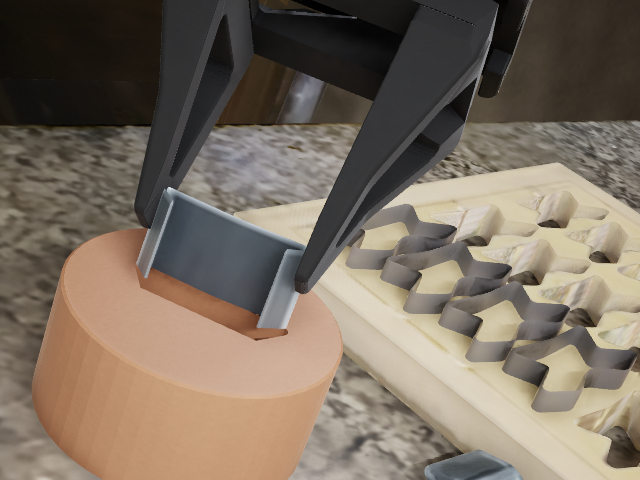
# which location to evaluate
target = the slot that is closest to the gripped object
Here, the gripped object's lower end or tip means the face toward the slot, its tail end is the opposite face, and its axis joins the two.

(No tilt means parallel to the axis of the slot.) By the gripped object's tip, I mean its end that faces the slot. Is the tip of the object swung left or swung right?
It's swung left.
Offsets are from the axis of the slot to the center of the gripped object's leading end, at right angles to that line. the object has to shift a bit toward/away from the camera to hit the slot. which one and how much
away, 2 mm
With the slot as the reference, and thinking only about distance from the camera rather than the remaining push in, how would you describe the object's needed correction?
Further from the camera
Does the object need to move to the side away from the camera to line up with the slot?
Yes
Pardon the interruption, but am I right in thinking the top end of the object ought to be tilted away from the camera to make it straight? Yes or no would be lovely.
No
